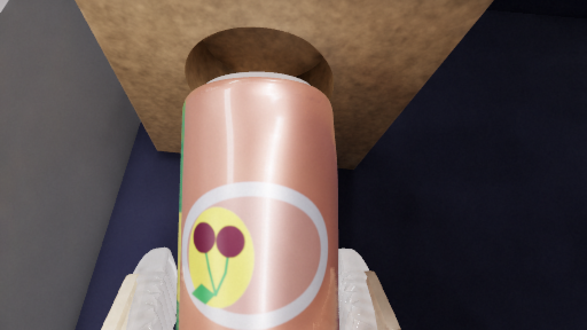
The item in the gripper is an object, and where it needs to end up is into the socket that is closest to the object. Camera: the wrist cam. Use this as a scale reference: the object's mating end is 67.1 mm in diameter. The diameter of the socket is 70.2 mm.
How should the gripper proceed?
Swing the object's back end 5° left and 17° towards the camera, pivoting on its leading end. Move the object 5 mm away from the camera. Then slide it straight in.

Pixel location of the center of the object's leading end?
(260, 95)

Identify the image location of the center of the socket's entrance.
(260, 86)

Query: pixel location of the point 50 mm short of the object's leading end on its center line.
(260, 206)

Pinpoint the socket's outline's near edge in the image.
(266, 26)

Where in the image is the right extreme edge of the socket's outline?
(331, 96)

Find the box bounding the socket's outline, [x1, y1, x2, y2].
[185, 27, 333, 126]

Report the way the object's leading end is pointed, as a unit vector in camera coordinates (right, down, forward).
[-0.01, -0.99, 0.13]

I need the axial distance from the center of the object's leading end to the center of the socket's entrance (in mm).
9 mm

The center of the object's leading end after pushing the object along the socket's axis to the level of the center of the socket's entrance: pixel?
(261, 80)

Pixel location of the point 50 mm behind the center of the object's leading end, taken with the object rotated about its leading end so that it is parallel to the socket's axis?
(250, 199)
